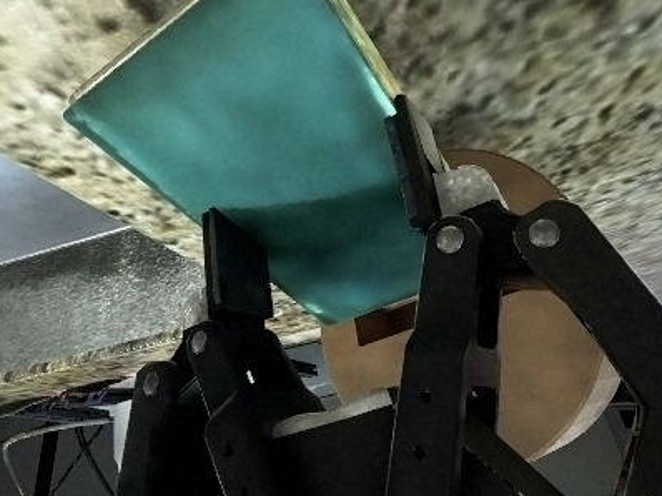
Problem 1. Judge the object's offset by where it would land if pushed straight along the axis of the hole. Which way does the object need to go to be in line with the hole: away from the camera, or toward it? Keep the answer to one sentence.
It needs to go toward the camera.
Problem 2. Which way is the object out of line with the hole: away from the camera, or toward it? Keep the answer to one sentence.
It is out of line away from the camera.
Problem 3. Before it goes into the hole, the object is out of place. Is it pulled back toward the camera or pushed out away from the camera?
Pushed out
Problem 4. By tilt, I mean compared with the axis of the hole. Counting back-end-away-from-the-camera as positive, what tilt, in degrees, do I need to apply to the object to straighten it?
-2.5 degrees
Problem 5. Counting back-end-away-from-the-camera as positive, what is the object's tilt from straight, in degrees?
2.5 degrees
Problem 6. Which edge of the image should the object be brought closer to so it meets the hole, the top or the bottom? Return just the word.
bottom
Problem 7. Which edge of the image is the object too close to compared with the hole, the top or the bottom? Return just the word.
top
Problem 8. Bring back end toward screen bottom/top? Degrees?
Toward screen bottom, 23.5°
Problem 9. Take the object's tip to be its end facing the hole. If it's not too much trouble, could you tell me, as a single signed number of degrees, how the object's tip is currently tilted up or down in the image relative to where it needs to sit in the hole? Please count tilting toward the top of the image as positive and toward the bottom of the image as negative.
-23.5°
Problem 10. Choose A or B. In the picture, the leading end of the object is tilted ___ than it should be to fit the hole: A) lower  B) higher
A
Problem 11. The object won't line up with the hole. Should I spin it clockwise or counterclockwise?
Spin it 3.3° clockwise.
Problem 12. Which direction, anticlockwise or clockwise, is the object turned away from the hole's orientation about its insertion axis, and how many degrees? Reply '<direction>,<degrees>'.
anticlockwise,3.3
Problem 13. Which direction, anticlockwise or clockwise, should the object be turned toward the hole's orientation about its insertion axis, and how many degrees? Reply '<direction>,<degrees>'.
clockwise,3.3
